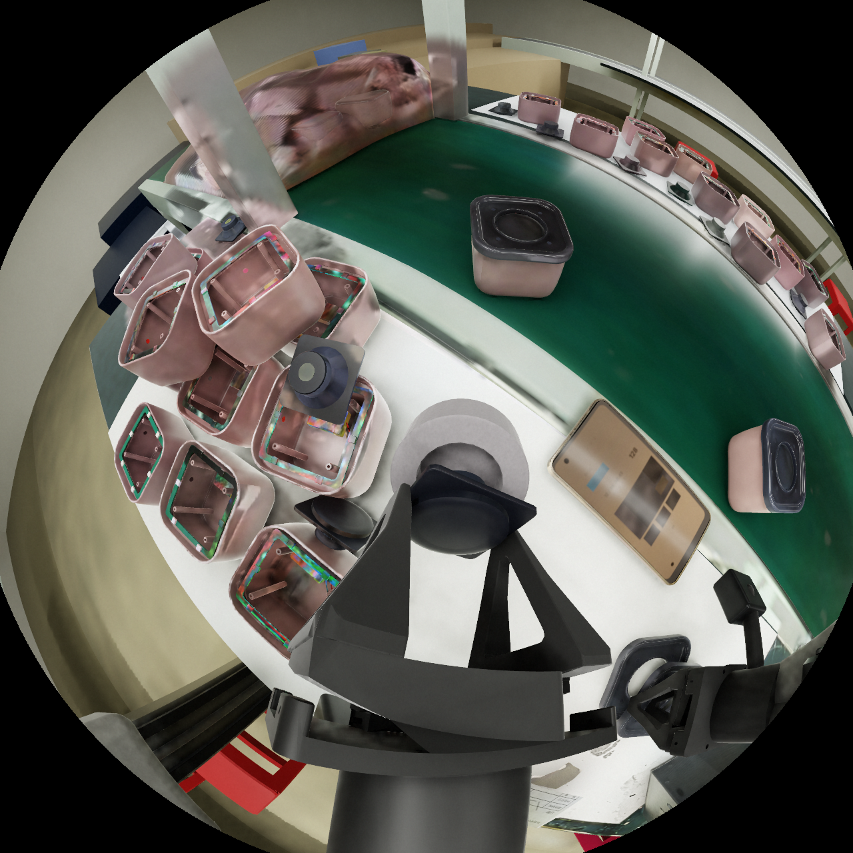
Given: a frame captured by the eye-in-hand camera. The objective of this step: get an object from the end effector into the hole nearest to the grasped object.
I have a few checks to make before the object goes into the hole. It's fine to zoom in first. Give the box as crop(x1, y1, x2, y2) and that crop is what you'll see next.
crop(360, 400, 540, 580)
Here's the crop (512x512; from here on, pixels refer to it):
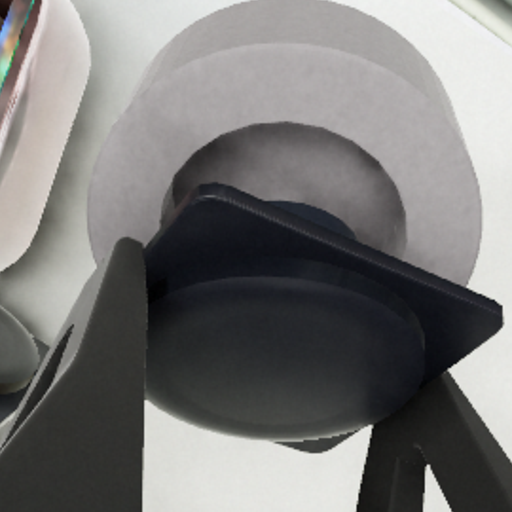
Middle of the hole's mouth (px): (282, 236)
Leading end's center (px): (279, 253)
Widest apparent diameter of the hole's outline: 248 px
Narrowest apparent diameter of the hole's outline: 214 px
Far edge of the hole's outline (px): (272, 336)
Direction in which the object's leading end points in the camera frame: [0.11, -0.62, 0.77]
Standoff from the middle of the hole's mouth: 5.8 mm
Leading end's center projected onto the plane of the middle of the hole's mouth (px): (280, 236)
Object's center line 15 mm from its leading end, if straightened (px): (273, 303)
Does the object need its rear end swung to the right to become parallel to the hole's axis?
No
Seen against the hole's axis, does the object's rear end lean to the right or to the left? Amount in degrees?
Right, 2°
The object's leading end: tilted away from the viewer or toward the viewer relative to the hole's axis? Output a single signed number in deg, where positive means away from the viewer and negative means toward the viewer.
-19
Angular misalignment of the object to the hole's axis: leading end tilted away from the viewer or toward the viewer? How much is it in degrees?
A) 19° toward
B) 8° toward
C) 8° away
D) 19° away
A
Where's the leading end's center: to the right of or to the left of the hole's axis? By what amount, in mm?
Left, 0.3 mm
